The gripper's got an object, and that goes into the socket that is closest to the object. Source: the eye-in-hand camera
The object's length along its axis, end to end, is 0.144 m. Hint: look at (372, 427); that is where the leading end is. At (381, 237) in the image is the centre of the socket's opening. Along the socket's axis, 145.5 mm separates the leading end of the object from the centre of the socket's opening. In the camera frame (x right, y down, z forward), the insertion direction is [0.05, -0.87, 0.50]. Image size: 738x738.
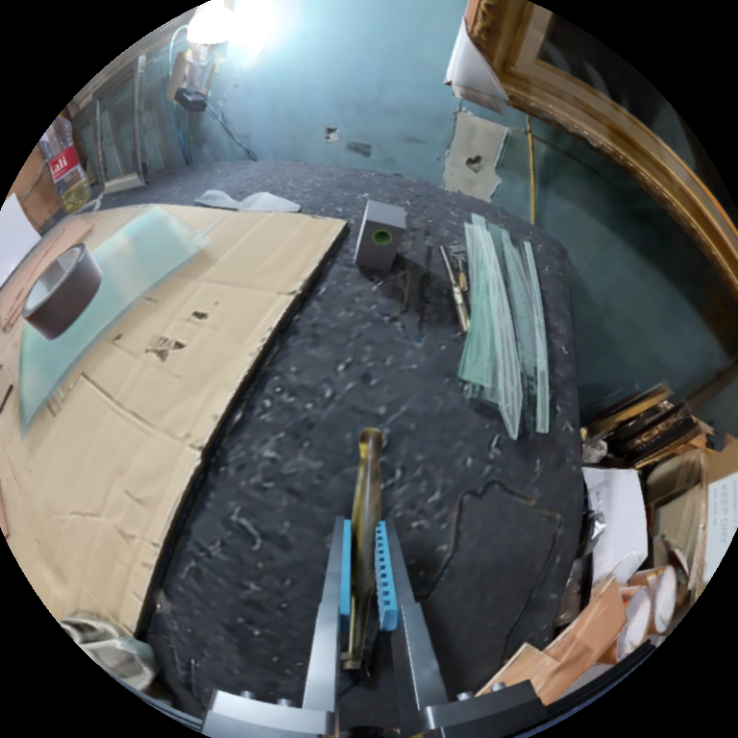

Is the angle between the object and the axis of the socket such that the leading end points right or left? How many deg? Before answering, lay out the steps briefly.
Leading end at (372, 427)
50 mm back along its center line: (364, 537)
If it were straight, that would be at (365, 541)
The difference has a component of 2.0 px left
At about 2.38 px/mm, that's 2.0 / 2.38 = 0.8 mm
Its back end leans asin(0.8 / 50) = 1° that way, so its leading end points right
Final answer: 1 deg right
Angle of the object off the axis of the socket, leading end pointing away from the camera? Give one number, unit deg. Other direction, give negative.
-12
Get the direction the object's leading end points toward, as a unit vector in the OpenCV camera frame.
[0.07, -0.95, 0.30]
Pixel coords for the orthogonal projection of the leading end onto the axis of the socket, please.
(373, 428)
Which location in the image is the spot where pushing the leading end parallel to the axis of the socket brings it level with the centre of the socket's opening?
(381, 236)
